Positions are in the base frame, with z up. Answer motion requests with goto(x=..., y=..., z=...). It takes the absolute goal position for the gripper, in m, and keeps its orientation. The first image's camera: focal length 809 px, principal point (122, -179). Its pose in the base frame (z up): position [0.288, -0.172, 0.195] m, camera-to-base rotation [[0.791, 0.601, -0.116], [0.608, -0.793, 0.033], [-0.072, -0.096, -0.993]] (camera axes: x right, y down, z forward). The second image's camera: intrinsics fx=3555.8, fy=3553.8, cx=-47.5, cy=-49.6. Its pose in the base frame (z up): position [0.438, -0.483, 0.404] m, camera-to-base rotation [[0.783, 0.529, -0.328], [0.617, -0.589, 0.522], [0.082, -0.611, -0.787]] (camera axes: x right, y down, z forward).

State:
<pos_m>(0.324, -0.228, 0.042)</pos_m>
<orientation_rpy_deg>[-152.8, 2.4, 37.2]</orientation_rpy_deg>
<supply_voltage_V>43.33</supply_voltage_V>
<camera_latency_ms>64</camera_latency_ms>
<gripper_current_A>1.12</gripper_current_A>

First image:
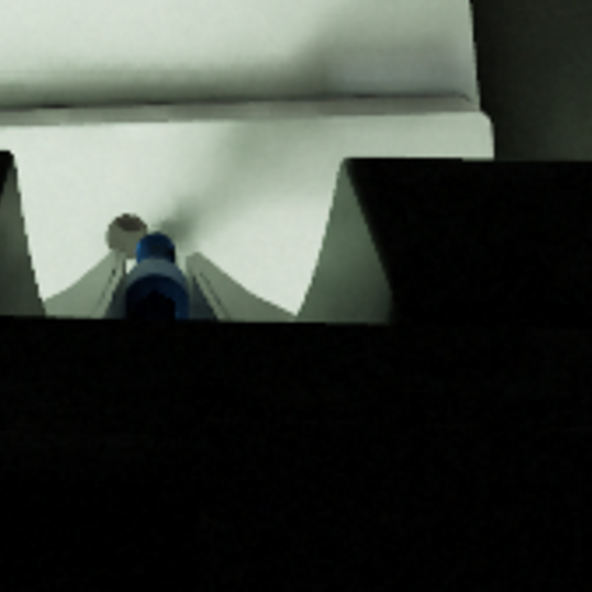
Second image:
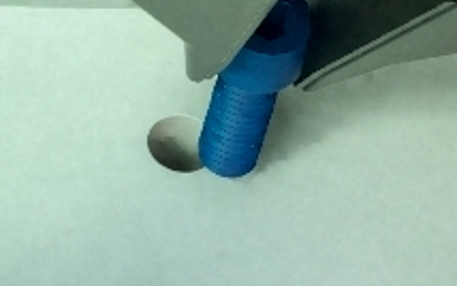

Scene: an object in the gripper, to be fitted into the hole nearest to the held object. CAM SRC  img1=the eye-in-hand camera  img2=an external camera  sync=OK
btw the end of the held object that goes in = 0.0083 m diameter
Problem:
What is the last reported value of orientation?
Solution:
[-152.8, 2.4, 37.2]
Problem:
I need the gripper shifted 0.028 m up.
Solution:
goto(x=0.324, y=-0.228, z=0.070)
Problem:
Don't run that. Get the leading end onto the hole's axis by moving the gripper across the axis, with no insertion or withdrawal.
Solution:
goto(x=0.318, y=-0.230, z=0.042)
